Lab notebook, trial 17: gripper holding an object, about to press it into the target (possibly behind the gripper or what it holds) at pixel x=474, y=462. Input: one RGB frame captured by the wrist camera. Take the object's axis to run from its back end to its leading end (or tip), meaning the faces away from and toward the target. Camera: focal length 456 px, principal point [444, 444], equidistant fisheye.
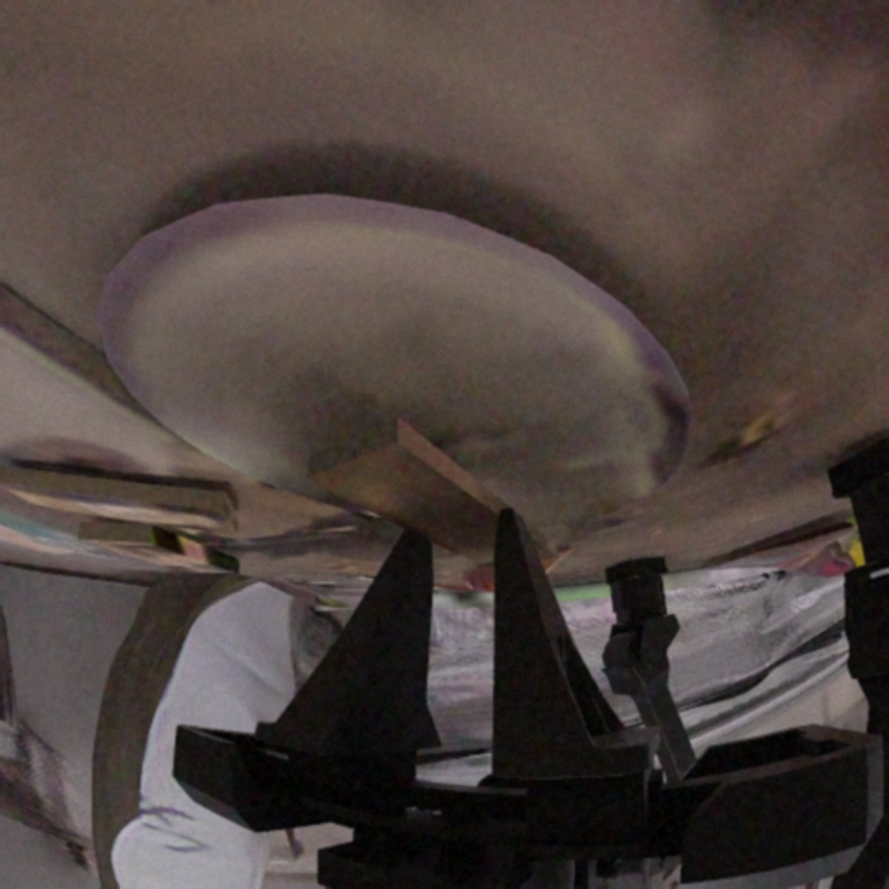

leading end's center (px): [461, 513]
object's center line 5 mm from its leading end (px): [462, 529]
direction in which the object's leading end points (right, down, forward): [-0.02, -0.89, 0.46]
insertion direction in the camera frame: [-0.05, -0.91, 0.41]
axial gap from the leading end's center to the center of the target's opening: 20.8 mm
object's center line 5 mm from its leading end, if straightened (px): [462, 529]
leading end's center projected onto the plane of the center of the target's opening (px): [457, 452]
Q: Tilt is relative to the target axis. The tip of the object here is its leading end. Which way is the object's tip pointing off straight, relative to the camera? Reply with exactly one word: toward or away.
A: away
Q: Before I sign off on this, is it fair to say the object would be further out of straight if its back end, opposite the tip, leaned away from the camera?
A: No
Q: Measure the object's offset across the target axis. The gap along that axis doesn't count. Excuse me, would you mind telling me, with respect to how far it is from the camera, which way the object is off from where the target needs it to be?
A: Too near the camera
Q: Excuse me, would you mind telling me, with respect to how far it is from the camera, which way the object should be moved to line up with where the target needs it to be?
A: Farther from the camera
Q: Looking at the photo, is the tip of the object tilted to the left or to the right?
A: To the right.
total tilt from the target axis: 4 degrees
